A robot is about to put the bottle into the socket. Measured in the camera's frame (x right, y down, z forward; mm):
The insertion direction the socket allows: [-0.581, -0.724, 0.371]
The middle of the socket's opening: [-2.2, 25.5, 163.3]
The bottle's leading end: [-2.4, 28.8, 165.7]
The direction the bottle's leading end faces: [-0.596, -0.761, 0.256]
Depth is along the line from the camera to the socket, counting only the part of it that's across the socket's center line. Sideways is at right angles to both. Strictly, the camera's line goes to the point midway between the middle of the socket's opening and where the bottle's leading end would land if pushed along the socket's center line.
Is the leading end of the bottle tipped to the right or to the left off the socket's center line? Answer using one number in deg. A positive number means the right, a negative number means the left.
0

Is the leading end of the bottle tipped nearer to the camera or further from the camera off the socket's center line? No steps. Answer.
nearer

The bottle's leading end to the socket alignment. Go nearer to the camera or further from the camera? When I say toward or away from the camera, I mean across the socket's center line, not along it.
nearer

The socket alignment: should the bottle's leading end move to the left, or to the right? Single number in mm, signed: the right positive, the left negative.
2
